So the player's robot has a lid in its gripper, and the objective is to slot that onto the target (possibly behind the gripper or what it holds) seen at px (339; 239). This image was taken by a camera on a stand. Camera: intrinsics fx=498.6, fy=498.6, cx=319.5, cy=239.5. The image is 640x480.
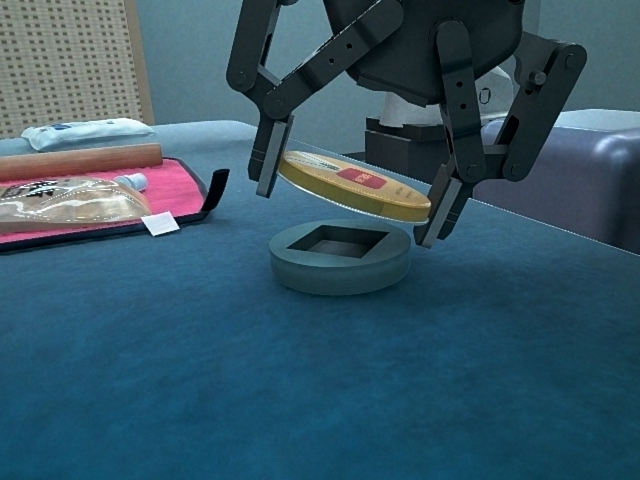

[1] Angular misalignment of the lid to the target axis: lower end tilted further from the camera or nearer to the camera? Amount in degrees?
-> nearer, 3 degrees
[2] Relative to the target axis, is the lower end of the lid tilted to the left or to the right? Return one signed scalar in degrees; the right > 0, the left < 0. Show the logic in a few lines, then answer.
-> Lower end at [351, 193]
10 mm back along its center line: [358, 174]
If it were straight, that would be at [351, 173]
The difference has a component of 7.3 px to the right
At about 2.08 px/mm, that's 7.3 / 2.08 = 3.5 mm
Its top leans asin(3.5 / 10) = 20° that way, so its lower end points to the left
=> -20
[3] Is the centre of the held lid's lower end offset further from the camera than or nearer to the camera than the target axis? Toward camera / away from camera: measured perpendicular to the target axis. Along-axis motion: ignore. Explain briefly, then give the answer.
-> Lower end at [351, 193], target at [339, 239]
Gap along the axis ≈ 26.8 mm
Pushed straight on, it lands at [353, 245]
Its miss has a component of 6.1 px nearer to the camera
Scale that way ≈ 0.66 px/mm
Offset = 6.1 / 0.66 = 9.2 mm
=> nearer
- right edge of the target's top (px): [411, 237]
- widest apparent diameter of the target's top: 143 px
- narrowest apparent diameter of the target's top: 48 px
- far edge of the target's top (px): [339, 218]
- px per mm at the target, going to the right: 1.9
